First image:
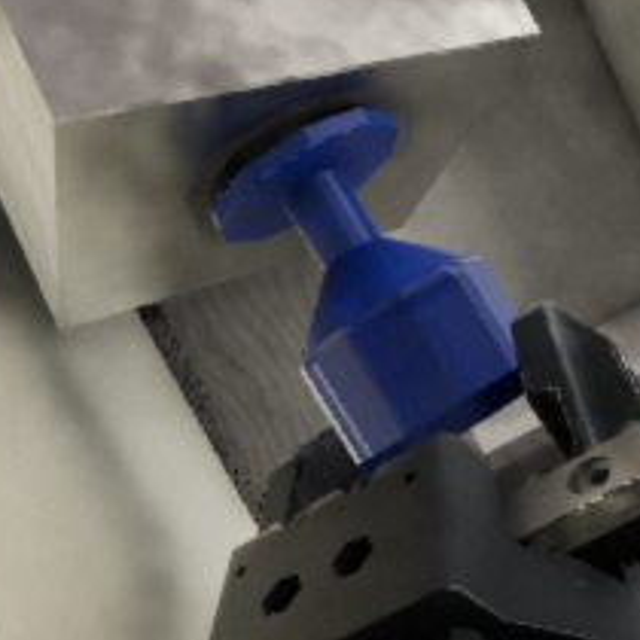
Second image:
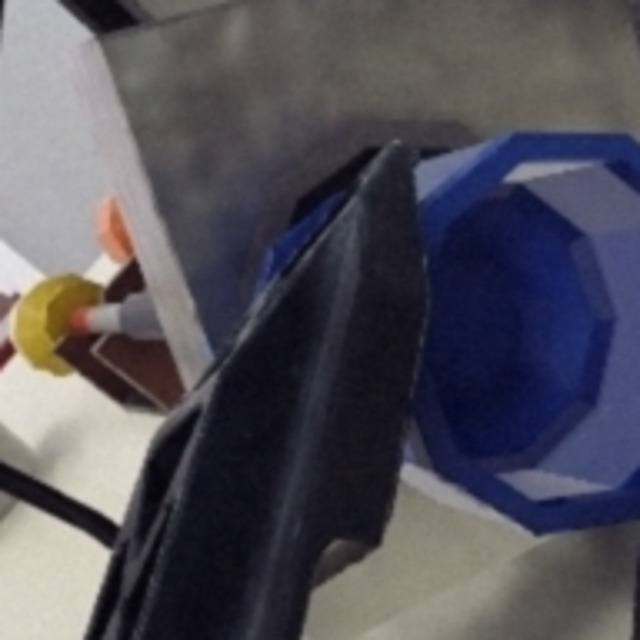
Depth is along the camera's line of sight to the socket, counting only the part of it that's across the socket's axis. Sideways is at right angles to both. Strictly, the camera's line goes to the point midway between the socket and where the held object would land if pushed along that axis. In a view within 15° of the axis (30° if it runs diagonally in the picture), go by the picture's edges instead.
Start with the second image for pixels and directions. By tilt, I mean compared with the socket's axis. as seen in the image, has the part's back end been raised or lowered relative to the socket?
it's been raised.
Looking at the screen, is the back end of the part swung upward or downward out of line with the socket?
upward
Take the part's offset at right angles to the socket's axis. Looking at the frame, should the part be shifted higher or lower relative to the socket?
Higher
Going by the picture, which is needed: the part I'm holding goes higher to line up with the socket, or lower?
higher
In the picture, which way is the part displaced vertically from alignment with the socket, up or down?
Down
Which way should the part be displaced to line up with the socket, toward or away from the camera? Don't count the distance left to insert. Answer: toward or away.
away
